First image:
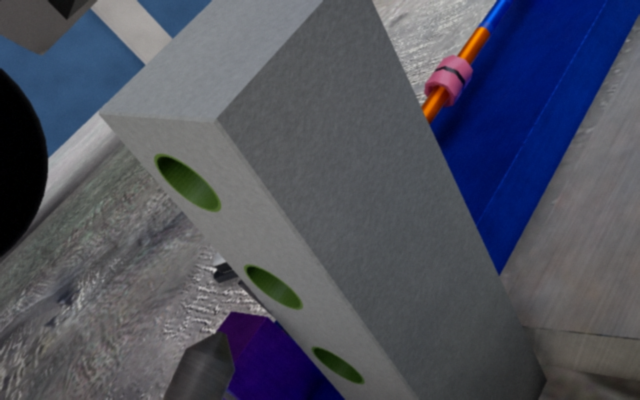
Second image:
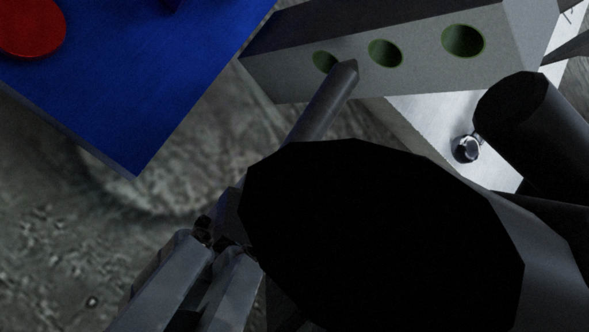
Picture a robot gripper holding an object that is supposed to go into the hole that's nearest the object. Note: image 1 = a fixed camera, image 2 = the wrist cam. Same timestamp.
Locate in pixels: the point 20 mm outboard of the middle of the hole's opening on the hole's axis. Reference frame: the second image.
(364, 88)
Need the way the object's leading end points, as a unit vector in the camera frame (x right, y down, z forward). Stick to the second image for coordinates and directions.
[0.54, -0.83, 0.17]
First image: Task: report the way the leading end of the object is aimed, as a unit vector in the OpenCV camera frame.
[0.36, -0.85, 0.39]
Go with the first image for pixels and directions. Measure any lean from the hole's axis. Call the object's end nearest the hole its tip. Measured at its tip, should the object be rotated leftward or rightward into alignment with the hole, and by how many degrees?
Rightward, 13°
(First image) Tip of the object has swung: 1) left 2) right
1
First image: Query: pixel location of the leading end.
(222, 332)
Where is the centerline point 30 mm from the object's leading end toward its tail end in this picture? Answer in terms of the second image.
(315, 120)
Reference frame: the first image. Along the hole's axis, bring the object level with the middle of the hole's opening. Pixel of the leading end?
(255, 288)
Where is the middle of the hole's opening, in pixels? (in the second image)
(385, 54)
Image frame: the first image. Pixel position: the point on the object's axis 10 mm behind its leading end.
(203, 374)
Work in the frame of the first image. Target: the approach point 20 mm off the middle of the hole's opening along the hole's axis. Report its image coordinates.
(218, 362)
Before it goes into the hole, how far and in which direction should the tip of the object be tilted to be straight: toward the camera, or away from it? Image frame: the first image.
2° away from the camera
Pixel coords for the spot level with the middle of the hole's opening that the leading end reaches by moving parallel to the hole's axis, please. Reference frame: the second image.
(368, 38)
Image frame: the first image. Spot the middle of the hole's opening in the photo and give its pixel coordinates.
(273, 287)
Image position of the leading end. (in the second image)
(355, 60)
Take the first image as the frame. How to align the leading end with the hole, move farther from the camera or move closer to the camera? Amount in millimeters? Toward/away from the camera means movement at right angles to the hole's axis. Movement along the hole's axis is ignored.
Closer, 9 mm
